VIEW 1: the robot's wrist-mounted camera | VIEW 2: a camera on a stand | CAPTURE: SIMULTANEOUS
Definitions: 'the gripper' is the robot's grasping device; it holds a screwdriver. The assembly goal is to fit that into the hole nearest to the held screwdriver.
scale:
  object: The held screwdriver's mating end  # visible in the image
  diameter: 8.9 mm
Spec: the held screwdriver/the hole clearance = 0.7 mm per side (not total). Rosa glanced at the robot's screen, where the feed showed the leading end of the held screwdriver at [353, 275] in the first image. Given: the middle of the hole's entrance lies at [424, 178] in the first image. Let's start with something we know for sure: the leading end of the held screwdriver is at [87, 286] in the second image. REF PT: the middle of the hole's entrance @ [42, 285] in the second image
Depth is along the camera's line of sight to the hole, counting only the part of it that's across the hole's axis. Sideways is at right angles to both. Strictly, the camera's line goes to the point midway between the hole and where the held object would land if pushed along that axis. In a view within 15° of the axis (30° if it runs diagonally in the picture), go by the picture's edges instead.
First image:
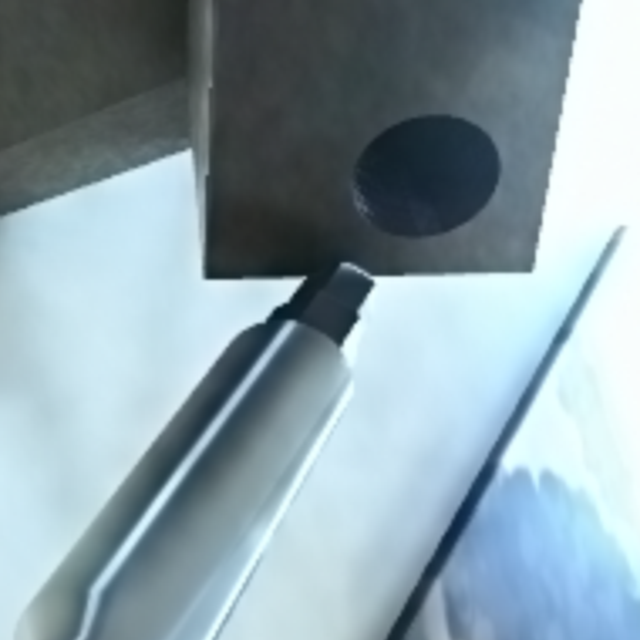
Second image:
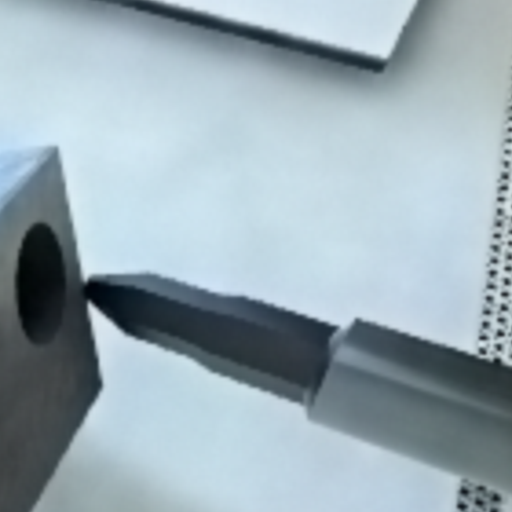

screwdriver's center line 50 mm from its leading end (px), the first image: [152, 577]
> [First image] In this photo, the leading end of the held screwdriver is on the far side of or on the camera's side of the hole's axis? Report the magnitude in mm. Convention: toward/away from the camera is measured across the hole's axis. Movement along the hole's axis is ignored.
far side, 6.4 mm
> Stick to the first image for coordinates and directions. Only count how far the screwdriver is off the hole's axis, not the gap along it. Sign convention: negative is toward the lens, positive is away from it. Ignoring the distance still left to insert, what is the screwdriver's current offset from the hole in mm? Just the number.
6.4
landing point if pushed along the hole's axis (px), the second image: [82, 286]
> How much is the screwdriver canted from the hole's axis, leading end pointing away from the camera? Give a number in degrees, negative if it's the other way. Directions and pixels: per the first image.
15
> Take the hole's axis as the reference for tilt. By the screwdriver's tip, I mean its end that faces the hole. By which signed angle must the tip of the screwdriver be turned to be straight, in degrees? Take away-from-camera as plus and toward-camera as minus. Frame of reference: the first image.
-15°
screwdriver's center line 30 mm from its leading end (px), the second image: [445, 409]
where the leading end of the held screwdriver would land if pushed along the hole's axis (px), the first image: [352, 273]
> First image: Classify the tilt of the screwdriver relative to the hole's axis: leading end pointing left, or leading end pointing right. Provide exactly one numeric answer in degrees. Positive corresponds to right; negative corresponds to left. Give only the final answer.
15
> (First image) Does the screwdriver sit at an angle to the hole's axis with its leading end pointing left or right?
right
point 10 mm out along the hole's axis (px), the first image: [447, 238]
